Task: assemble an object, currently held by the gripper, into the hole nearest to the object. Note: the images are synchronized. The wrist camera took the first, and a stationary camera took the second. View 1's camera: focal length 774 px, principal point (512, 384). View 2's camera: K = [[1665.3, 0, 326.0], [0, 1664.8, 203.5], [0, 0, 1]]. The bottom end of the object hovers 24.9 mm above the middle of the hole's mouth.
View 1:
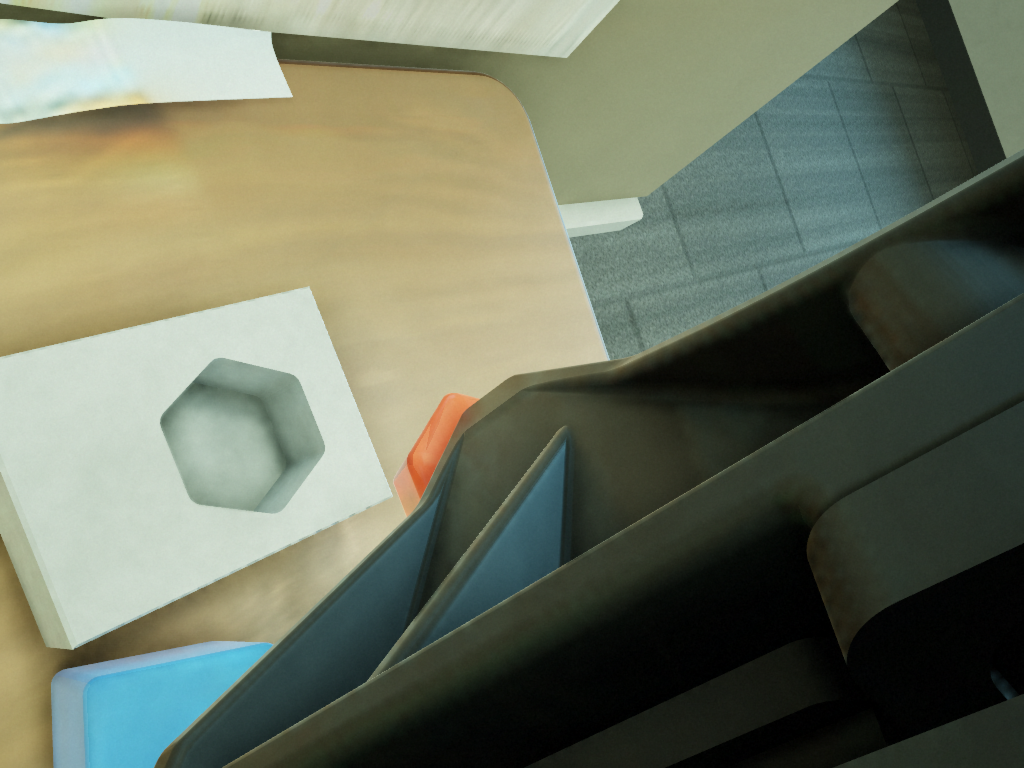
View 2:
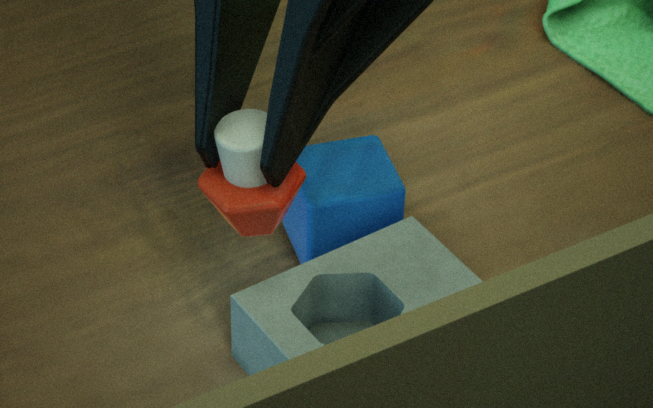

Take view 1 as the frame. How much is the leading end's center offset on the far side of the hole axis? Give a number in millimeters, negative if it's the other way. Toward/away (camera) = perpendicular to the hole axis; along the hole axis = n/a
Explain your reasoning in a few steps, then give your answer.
View 1: leading end at (428, 487), hole at (247, 435)
View 2: leading end at (255, 219), hole at (347, 307)
Let g be the gap along the axis, d the offset away from view 1's camera, and s the offset downward in view 1
s ≈ 20.3 mm
In view 1 it looks 22.5 mm out along the axis: 0.39 g + 0.91 d - 0.15 s = 22.5
In view 2 it looks 22.8 mm out along the axis: 0.72 g - 0.39 d + 0.58 s = 22.8
Solving: g = 24.8 mm, d = 17.5 mm
=> 17.5
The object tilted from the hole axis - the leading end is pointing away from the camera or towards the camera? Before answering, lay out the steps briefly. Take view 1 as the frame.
If it were straight, the object would be seen about 33° from end-on
It's seen about 38° from end-on
Its tail end leans 38 - 33 = 5° away from the camera, so its leading end points towards the camera
=> Towards
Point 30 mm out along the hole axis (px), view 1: (316, 400)
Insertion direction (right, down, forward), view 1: [-0.62, 0.24, 0.75]
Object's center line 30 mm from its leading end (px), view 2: (247, 134)
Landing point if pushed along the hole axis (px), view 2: (256, 286)
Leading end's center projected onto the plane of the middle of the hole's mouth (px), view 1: (361, 504)
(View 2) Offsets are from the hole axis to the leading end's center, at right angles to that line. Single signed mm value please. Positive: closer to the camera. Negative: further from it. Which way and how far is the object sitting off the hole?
-8.0
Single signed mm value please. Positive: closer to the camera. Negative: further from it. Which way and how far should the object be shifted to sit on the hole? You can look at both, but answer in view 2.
8.0
